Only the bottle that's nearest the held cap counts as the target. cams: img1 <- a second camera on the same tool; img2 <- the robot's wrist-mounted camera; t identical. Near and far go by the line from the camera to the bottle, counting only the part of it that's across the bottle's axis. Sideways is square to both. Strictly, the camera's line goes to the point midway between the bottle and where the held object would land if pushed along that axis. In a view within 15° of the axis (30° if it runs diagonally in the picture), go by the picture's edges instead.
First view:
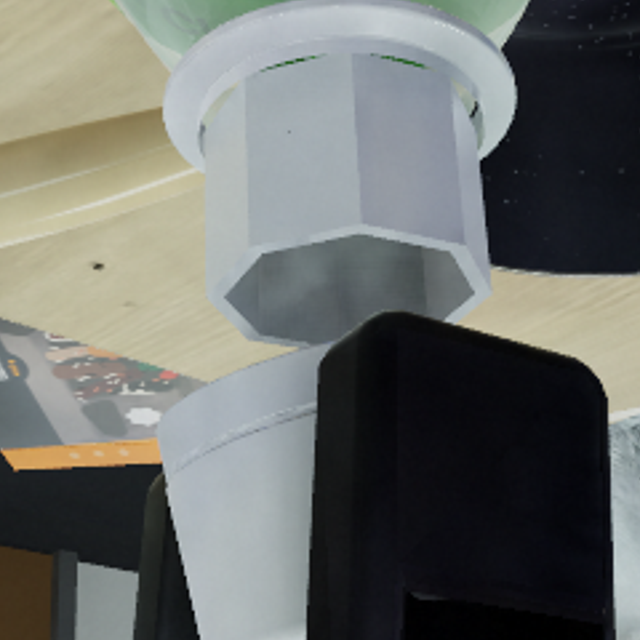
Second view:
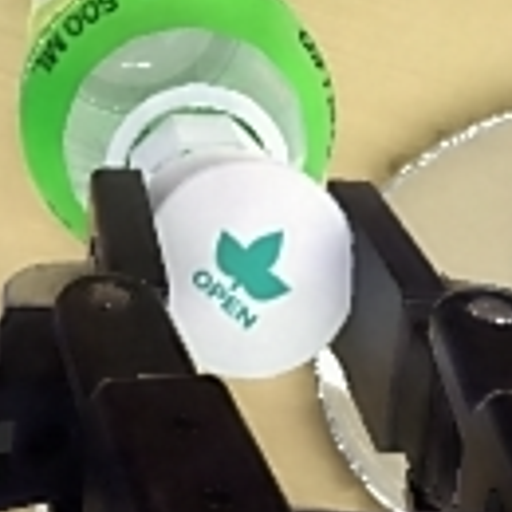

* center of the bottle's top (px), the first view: [350, 295]
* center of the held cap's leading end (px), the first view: [330, 390]
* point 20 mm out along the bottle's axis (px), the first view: [363, 514]
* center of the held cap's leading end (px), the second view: [222, 245]
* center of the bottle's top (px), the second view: [209, 212]
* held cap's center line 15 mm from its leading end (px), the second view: [241, 261]
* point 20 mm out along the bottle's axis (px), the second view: [226, 261]
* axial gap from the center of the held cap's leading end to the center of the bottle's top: 8.9 mm
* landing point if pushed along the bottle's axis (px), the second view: [214, 224]
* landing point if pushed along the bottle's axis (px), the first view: [325, 296]
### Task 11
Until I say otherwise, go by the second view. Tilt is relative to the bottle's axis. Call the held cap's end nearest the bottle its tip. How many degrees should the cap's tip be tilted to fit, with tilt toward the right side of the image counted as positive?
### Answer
7°
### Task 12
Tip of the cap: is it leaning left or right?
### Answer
Left.
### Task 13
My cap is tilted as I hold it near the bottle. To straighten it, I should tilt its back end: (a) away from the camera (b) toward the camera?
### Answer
a
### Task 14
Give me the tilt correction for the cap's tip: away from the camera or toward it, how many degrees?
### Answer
Toward the camera, 12°
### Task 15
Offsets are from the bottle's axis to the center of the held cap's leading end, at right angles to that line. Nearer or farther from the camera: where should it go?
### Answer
nearer
